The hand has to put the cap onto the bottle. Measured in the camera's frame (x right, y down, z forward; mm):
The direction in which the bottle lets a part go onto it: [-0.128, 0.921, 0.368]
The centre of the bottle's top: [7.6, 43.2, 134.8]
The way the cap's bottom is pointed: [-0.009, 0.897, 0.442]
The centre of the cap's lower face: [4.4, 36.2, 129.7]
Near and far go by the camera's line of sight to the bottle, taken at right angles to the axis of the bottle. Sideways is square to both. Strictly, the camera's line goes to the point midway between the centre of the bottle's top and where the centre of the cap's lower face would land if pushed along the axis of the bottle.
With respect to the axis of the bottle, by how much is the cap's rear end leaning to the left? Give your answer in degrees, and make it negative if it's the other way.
+6

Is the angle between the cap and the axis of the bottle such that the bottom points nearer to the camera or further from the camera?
further

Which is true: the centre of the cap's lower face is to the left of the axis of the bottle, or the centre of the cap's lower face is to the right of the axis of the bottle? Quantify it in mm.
left, 3.9 mm

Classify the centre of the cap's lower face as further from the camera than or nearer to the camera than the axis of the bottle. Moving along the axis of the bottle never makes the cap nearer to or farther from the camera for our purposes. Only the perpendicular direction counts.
nearer
